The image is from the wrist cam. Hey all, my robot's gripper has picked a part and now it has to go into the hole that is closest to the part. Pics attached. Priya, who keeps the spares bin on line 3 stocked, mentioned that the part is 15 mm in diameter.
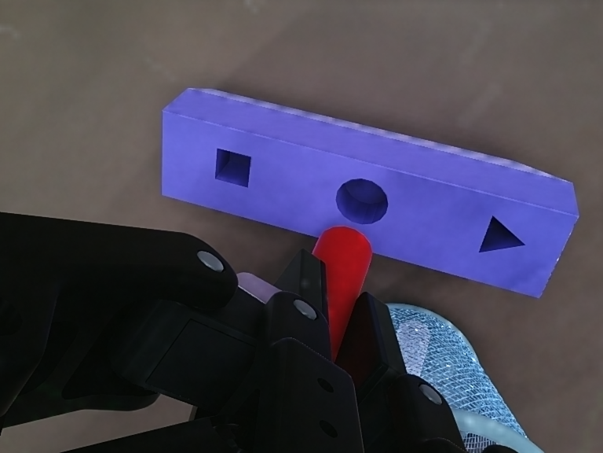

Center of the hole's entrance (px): (361, 202)
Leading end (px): (346, 245)
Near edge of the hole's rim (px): (369, 180)
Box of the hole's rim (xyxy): [336, 178, 387, 224]
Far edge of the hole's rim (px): (353, 222)
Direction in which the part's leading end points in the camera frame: [0.31, -0.63, 0.71]
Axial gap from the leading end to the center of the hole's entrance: 0.030 m
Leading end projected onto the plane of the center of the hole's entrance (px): (365, 191)
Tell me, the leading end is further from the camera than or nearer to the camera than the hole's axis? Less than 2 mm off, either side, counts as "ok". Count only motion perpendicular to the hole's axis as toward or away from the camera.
Nearer
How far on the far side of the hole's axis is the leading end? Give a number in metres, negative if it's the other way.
-0.004
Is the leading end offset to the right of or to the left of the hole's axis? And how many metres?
0.000 m
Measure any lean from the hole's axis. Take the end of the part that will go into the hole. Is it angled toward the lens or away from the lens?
Toward the lens
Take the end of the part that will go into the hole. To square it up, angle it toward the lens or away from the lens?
Away from the lens
